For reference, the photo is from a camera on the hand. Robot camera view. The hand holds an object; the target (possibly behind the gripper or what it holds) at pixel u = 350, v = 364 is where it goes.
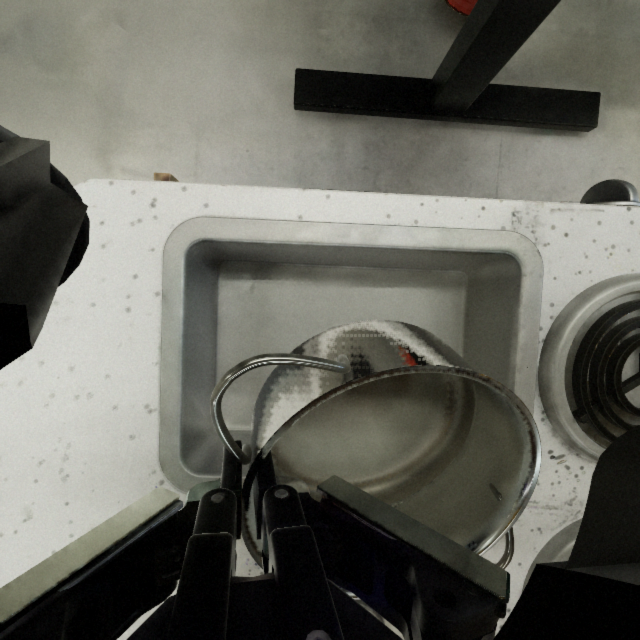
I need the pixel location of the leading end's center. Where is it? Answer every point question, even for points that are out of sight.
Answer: (359, 410)

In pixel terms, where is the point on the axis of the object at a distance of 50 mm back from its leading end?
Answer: (387, 478)

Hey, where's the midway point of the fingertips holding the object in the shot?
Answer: (247, 458)

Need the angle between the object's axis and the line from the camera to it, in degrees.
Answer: 39°

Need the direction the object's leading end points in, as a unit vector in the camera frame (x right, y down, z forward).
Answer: [-0.17, -0.41, 0.90]

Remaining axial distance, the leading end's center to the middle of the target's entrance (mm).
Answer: Can't tell exactly when looking along the axis: about 39 to 69 mm. A side view would help.

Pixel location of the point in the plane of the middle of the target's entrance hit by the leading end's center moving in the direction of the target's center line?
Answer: (349, 388)

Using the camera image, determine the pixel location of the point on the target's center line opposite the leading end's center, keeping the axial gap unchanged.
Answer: (361, 380)

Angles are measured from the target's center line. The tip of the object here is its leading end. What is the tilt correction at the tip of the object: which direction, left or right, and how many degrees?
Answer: Right, 8°

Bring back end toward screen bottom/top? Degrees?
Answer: Toward screen top, 21°

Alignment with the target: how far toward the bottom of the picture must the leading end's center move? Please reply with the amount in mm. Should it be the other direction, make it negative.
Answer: -16.9

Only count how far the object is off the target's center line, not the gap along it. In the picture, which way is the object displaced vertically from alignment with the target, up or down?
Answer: Down

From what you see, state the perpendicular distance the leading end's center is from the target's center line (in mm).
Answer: 17.0 mm
